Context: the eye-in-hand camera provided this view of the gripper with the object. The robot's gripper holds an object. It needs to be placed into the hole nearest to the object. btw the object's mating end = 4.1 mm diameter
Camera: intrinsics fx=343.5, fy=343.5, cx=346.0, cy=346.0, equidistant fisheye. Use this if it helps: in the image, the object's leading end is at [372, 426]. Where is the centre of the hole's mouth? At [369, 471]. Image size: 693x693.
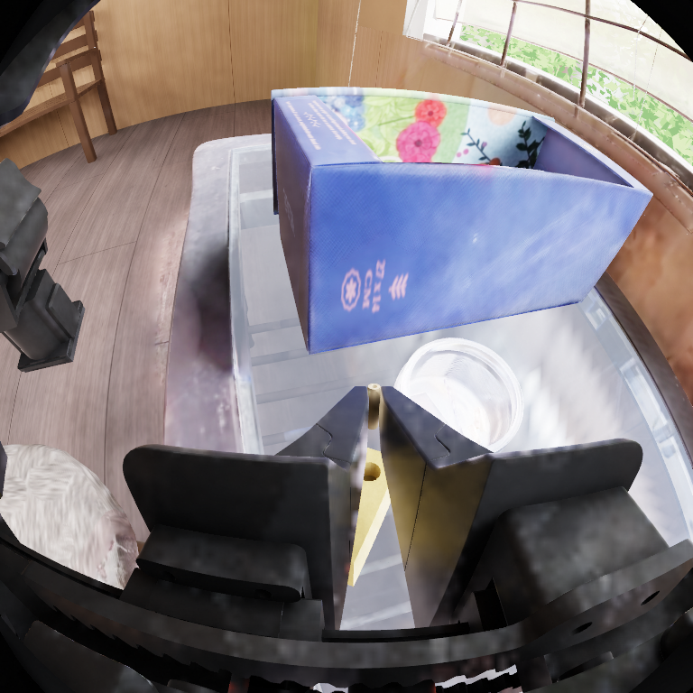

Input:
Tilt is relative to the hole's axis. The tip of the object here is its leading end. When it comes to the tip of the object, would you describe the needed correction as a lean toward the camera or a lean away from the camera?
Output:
Away
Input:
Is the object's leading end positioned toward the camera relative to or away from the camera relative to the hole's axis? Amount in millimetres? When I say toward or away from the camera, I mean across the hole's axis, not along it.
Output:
1 mm away
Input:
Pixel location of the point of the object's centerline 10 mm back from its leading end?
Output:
[373, 401]
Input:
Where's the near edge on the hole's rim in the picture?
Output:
[368, 481]
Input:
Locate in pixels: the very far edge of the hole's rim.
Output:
[369, 462]
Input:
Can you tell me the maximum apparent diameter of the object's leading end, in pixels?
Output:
13
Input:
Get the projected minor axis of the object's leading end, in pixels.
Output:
7
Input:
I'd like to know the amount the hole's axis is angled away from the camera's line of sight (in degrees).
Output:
35
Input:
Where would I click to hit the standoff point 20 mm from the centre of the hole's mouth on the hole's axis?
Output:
[370, 439]
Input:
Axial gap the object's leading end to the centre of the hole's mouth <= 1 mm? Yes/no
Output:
no
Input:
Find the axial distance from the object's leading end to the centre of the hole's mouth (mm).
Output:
26
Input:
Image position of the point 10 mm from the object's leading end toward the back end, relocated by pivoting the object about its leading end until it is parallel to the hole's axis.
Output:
[373, 405]
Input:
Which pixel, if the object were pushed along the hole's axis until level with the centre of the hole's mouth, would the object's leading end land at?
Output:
[369, 470]
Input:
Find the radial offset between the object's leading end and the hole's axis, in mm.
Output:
1
